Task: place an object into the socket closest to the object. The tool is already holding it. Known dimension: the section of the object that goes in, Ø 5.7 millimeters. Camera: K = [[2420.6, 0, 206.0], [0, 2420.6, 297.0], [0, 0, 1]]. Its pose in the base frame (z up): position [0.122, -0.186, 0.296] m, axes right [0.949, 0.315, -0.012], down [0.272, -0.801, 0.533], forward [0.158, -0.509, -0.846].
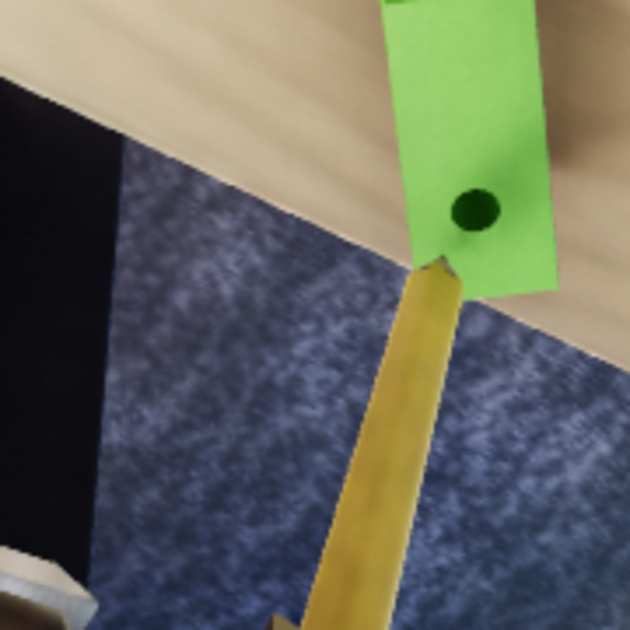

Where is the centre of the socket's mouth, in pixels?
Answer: x=475, y=210
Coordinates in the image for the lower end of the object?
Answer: x=443, y=257
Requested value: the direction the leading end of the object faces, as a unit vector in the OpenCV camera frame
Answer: [0.16, -0.29, 0.94]
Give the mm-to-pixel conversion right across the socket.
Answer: 7.9
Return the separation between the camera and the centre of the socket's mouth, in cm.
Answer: 30.9 cm
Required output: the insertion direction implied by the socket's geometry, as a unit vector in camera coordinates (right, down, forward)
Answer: [0.01, -0.53, 0.85]
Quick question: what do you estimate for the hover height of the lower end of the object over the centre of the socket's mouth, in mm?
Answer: 1 mm
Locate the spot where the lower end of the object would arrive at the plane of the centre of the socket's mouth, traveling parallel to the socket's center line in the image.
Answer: x=442, y=253
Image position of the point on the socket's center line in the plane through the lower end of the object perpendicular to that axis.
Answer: x=476, y=214
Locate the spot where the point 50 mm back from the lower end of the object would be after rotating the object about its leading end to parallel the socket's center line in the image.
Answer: x=475, y=492
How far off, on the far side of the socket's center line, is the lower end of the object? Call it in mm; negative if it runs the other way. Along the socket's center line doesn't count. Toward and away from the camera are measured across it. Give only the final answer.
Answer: 6
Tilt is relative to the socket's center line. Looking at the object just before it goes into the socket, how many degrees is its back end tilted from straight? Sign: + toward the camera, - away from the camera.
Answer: +17°
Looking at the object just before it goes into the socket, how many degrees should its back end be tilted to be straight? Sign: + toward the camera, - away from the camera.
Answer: -17°
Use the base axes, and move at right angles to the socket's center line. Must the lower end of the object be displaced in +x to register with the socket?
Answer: yes
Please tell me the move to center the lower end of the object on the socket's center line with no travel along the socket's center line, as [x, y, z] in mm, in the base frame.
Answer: [1.6, 7.2, 0.0]
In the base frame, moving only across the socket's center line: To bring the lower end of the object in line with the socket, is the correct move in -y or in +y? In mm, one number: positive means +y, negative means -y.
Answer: 7
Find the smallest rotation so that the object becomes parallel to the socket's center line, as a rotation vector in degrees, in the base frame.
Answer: [12, 13, 0]
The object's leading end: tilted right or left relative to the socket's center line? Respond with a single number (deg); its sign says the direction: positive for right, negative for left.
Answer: 6
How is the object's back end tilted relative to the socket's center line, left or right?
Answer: left
